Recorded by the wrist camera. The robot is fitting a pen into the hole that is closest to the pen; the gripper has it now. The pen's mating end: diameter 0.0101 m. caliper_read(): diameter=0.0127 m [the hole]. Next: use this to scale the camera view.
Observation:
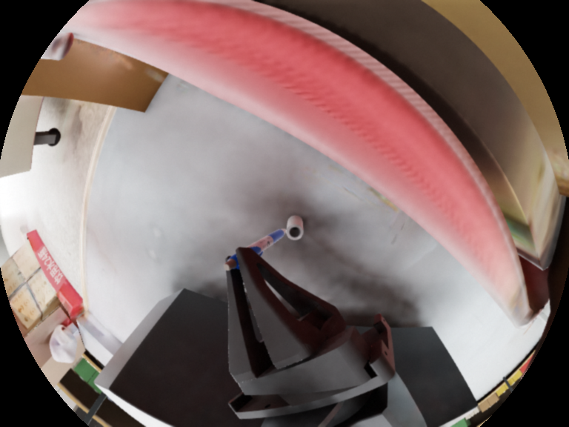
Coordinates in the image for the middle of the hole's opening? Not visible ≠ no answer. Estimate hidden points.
[294, 232]
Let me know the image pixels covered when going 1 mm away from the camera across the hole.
0.7
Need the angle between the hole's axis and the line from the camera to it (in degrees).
20.7°
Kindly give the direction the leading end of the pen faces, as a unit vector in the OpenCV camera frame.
[0.25, -0.08, 0.97]
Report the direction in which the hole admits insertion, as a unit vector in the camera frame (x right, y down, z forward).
[0.06, -0.26, 0.96]
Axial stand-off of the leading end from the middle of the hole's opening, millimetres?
Unclear from this far: probably 0 to 14 mm. A closer look would settle it.
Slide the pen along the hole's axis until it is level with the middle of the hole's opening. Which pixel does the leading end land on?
[284, 229]
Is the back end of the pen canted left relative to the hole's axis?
Yes
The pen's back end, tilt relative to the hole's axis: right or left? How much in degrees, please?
Left, 11.8°
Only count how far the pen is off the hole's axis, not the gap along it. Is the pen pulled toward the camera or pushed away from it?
pulled
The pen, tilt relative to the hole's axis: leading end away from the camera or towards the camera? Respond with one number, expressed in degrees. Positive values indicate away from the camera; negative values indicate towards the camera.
9.3
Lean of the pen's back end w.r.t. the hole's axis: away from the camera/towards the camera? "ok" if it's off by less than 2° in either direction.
Towards
